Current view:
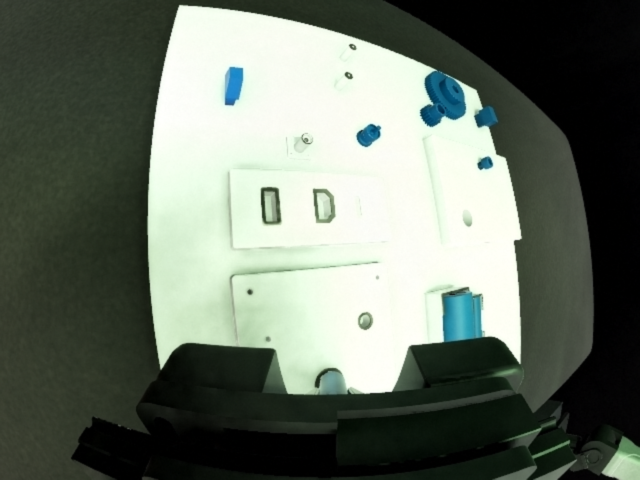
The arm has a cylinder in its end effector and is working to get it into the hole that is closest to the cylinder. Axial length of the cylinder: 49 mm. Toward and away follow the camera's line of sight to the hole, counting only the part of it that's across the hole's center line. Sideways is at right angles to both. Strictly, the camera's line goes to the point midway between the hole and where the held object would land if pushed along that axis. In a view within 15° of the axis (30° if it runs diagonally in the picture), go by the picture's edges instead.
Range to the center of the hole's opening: 20.1 cm
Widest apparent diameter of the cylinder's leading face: 26 px
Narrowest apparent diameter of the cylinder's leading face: 23 px
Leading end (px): (332, 383)
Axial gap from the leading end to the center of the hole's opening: 8 mm
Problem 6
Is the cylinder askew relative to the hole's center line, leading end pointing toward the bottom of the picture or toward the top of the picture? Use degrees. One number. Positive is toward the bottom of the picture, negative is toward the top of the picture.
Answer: -14
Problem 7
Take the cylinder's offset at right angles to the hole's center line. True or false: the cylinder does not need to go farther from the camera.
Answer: False
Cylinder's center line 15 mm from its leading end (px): (333, 389)
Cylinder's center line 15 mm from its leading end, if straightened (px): (344, 389)
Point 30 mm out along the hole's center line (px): (354, 397)
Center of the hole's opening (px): (330, 383)
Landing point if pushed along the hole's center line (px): (327, 379)
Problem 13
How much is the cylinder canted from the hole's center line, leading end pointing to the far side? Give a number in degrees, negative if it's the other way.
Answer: 24
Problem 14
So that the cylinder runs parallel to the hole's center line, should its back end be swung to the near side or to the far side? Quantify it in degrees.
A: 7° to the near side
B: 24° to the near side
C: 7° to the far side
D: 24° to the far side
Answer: D
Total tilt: 27°
